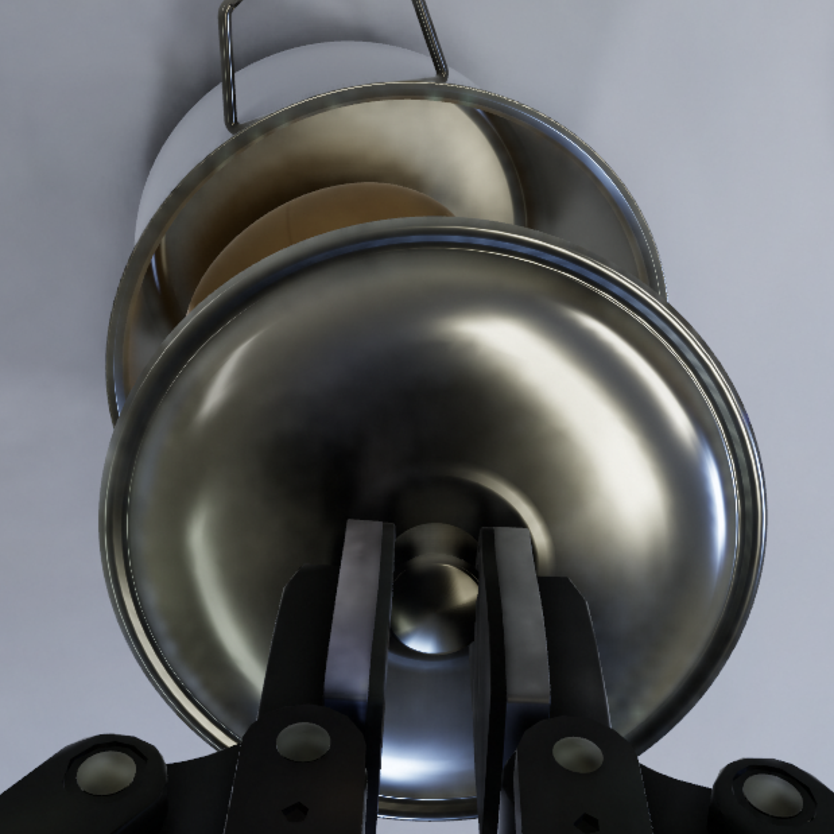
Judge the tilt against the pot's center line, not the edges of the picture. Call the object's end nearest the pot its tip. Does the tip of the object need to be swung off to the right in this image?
No.

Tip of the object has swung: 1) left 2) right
2

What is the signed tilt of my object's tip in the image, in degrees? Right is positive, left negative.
9°

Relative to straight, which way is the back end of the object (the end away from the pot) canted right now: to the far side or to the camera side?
Camera side

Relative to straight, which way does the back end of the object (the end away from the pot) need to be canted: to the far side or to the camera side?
Far side

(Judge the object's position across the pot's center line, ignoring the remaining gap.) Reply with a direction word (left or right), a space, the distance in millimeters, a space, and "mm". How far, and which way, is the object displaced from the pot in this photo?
left 5.9 mm

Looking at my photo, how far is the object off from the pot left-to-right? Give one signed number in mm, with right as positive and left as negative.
-5.9 mm

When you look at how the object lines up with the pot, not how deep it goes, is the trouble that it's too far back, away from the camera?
Yes

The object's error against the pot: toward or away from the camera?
Away
